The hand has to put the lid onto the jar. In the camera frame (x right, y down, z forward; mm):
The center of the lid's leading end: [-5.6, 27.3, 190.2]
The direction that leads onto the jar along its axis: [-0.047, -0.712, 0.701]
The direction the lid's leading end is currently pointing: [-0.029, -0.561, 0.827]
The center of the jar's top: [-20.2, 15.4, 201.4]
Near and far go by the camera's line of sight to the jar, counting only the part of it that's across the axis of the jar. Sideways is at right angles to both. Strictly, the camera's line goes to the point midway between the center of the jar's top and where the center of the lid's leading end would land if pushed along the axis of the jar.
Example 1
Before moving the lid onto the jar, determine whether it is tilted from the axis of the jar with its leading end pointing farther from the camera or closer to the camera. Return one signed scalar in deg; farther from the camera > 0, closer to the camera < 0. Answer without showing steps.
11

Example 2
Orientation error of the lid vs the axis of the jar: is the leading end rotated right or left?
right

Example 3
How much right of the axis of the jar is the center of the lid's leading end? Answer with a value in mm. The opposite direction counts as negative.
13.8
